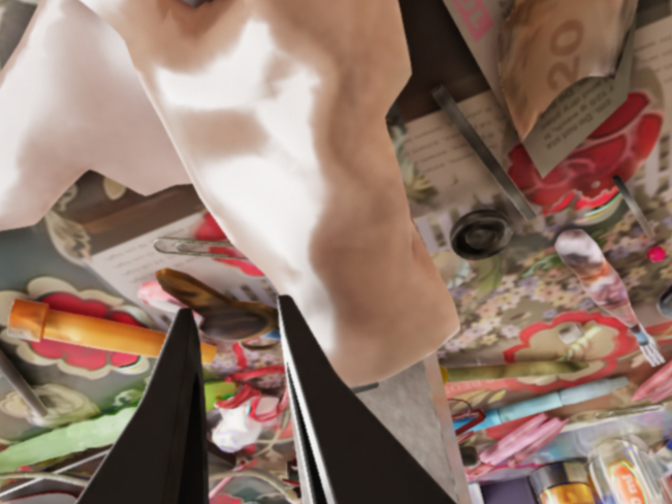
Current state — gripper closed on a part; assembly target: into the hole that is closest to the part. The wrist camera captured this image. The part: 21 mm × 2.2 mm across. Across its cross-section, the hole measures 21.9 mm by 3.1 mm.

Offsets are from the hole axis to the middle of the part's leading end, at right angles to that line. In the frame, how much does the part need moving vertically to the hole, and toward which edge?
2 mm, toward the bottom edge
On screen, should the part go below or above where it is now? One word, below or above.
below
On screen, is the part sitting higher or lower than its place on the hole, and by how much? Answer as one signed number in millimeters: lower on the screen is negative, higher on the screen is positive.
+2 mm
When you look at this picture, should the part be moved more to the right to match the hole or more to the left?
right
